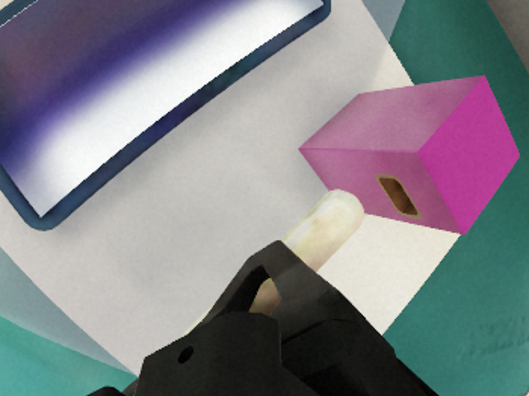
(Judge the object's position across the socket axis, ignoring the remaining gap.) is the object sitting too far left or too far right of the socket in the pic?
too far left
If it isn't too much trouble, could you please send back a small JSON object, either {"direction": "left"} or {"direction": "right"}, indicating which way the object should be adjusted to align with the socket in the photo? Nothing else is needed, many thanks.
{"direction": "right"}
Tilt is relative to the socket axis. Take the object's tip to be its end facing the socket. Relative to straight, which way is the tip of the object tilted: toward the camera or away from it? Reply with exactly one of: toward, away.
toward
